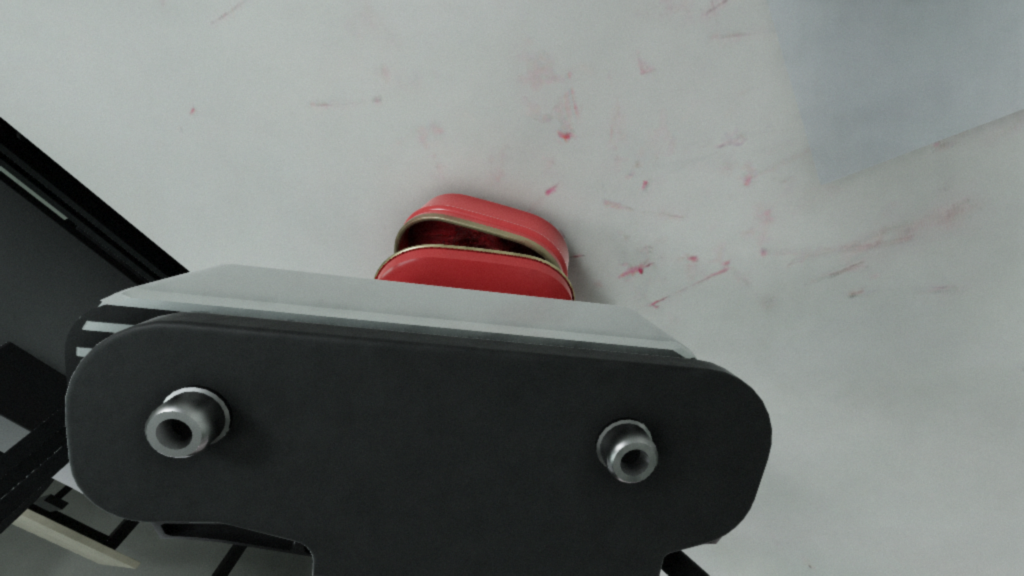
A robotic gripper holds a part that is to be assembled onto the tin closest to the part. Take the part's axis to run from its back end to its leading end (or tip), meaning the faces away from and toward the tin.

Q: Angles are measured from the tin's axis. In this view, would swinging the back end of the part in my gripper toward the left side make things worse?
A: No
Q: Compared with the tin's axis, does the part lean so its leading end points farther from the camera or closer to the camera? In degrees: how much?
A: 6.8° farther
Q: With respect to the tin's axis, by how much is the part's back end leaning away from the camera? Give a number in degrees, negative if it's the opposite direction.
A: -6.8
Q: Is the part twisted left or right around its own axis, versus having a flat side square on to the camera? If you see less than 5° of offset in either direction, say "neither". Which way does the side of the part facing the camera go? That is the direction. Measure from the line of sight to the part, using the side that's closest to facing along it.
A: neither
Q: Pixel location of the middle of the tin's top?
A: (468, 332)
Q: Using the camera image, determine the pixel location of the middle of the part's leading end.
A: (467, 363)
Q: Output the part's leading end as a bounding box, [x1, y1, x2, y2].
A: [372, 244, 574, 440]
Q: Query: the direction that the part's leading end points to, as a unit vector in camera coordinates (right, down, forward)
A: [-0.03, -0.63, 0.78]
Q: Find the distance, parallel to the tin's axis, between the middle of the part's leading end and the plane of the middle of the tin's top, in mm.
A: 18.9 mm
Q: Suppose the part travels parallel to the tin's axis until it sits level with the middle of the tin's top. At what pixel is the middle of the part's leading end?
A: (479, 335)
